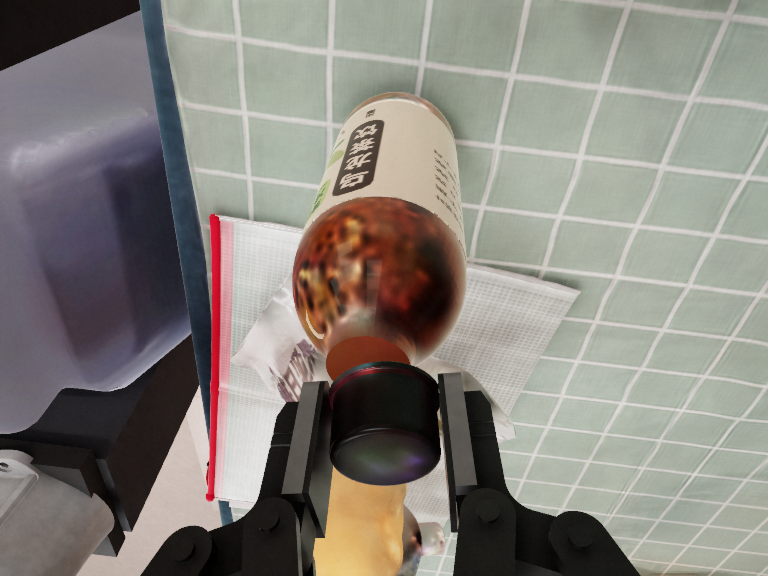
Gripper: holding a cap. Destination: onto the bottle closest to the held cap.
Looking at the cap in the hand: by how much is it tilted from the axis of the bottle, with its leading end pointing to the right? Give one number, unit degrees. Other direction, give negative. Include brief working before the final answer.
Leading end at (384, 396)
20 mm back along its center line: (385, 457)
If it were straight, that would be at (379, 453)
The difference has a component of 6.4 px to the right
At about 3.71 px/mm, that's 6.4 / 3.71 = 1.7 mm
Its tail end leans asin(1.7 / 20) = 5° that way, so its leading end points to the left
Final answer: -5
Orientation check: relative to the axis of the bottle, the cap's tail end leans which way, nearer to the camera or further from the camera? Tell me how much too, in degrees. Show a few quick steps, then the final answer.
If it were straight, the cap would be seen about 49° from end-on
It's seen about 54° from end-on
Its tail end leans 54 - 49 = 5° further from the camera, so its leading end points nearer to the camera
Final answer: Further, 5 degrees
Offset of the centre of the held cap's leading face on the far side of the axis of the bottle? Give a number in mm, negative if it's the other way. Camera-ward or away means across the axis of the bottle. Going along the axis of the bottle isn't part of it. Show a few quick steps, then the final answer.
Leading end at (384, 396), bottle at (368, 368)
Gap along the axis ≈ 7.6 mm
Pushed straight on, it lands at (386, 378)
Its miss has a component of 8.1 px further from the camera
Scale that way ≈ 2.26 px/mm
Offset = 8.1 / 2.26 = 3.6 mm
Final answer: 3.6
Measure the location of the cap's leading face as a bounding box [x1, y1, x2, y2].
[328, 360, 440, 428]
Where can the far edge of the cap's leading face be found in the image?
(380, 428)
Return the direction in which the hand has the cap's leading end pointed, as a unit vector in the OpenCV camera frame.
[-0.01, -0.67, 0.74]
